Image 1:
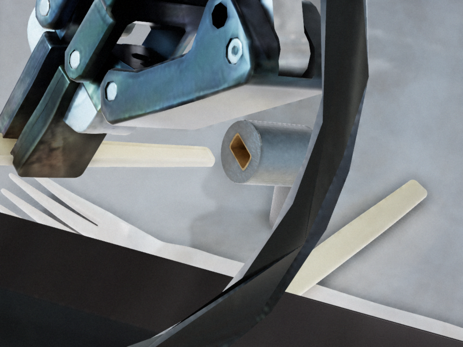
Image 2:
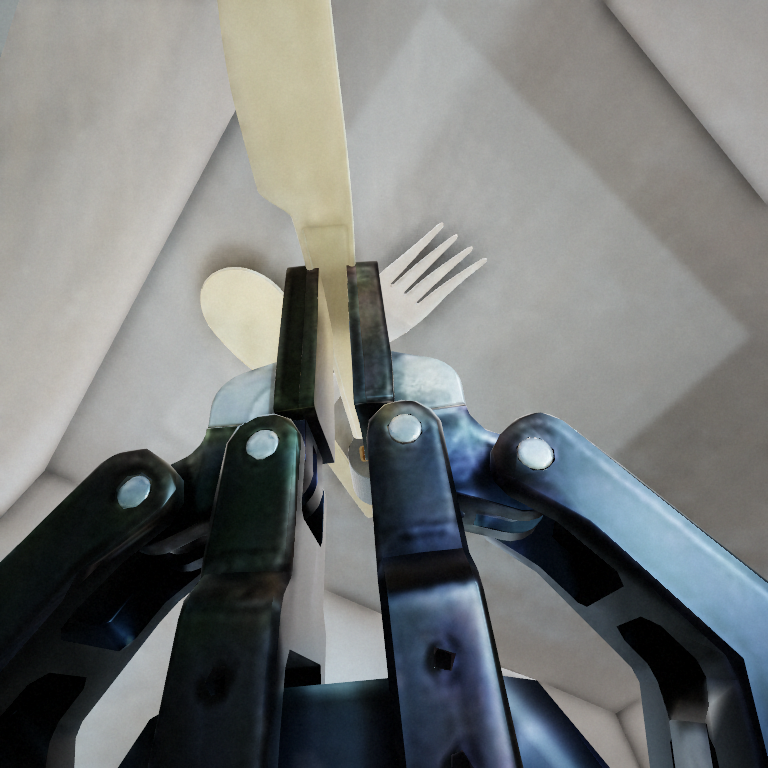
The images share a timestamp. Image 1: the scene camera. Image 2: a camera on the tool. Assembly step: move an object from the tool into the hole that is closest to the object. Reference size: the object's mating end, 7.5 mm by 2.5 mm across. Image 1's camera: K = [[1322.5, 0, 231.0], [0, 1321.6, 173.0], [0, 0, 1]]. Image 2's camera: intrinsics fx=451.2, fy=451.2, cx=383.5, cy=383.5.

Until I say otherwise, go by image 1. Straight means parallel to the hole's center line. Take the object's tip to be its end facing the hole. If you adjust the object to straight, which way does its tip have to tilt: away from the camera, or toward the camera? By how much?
Toward the camera, 2 degrees
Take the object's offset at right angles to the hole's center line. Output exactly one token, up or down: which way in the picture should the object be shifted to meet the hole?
up
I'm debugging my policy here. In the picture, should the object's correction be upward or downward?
Upward
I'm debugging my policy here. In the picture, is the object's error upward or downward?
Downward
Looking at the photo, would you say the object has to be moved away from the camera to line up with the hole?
Yes
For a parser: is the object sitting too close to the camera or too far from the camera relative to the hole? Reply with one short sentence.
It is too close to the camera.
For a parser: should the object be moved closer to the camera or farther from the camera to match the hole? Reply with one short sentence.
It should be moved farther from the camera.
